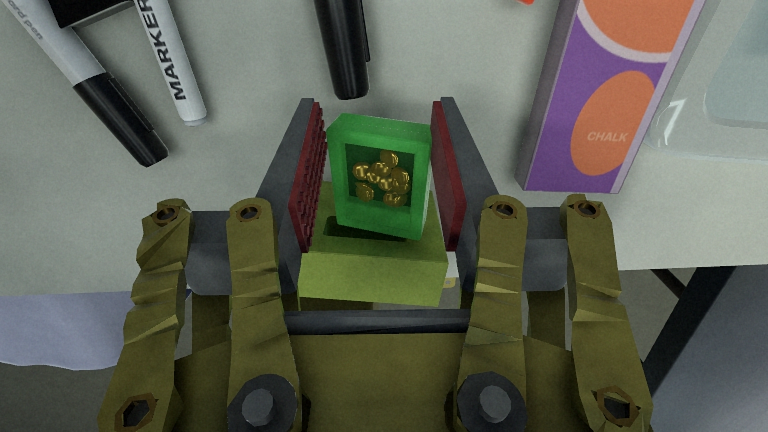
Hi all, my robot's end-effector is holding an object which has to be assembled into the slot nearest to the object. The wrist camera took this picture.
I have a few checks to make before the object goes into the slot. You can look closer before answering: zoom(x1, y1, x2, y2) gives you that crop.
zoom(290, 60, 490, 260)
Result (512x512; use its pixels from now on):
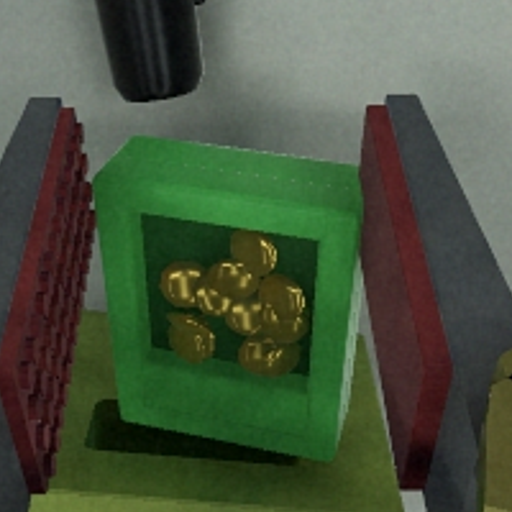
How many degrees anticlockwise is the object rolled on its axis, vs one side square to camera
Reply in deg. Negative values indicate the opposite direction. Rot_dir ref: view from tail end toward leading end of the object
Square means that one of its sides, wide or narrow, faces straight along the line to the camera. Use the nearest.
-16
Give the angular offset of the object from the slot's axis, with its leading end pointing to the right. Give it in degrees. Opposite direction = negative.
+5
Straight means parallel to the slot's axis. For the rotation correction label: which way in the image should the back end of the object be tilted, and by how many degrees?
Right, 5°
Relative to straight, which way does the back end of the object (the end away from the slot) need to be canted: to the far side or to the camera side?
Far side
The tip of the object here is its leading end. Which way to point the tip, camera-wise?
Toward the camera.
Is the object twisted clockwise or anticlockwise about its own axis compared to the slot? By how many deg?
Clockwise, 15°
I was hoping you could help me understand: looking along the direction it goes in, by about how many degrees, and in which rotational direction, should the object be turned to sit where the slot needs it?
15° counterclockwise
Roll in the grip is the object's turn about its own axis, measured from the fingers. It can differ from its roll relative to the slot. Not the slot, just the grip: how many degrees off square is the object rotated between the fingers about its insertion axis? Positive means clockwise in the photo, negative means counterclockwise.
17°
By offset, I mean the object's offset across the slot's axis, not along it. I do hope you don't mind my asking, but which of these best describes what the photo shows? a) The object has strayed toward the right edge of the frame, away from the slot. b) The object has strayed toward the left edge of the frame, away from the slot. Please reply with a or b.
a
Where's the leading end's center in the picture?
(235, 416)
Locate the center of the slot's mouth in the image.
(199, 431)
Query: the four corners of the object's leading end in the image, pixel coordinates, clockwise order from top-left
(148, 370), (348, 408), (332, 467), (119, 423)
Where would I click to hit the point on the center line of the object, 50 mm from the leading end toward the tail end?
(234, 191)
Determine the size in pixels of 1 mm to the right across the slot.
5.0
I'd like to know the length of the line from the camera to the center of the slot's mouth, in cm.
17.8 cm
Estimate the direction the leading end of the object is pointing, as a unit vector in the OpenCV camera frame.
[0.00, 0.74, 0.68]
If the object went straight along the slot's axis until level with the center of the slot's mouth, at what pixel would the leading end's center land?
(233, 433)
